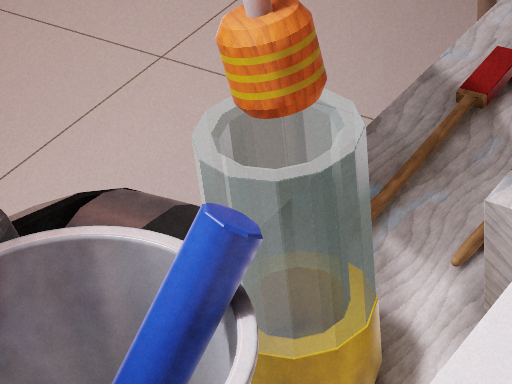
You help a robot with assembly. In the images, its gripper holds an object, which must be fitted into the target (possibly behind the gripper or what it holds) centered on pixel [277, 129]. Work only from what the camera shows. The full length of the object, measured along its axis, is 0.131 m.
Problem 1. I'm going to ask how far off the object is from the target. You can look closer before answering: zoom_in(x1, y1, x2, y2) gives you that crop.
zoom_in(130, 0, 420, 290)
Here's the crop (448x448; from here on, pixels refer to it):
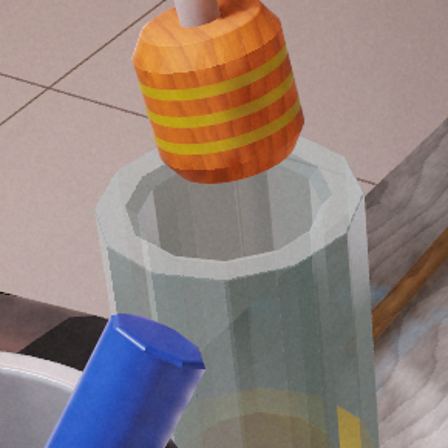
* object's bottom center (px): (236,156)
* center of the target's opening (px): (228,200)
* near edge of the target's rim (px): (234,258)
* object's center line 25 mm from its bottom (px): (201,24)
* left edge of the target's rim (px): (128,211)
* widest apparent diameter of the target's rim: 200 px
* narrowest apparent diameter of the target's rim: 110 px
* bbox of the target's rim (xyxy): [129, 146, 328, 258]
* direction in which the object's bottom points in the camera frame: [0.25, 0.86, 0.45]
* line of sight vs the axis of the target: 56.1°
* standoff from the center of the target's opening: 6.4 mm
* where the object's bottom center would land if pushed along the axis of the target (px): (239,186)
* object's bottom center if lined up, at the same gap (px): (224,169)
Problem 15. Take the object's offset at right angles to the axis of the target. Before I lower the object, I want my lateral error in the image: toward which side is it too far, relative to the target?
The right.
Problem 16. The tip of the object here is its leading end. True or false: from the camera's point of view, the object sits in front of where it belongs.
False
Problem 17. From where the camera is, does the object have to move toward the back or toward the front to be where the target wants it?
front
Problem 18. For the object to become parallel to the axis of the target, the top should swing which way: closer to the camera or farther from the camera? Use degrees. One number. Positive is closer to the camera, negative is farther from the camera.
9.4
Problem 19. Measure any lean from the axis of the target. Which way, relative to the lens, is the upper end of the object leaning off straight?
Away from the lens
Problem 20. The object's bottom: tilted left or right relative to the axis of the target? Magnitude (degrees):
right, 8.2°
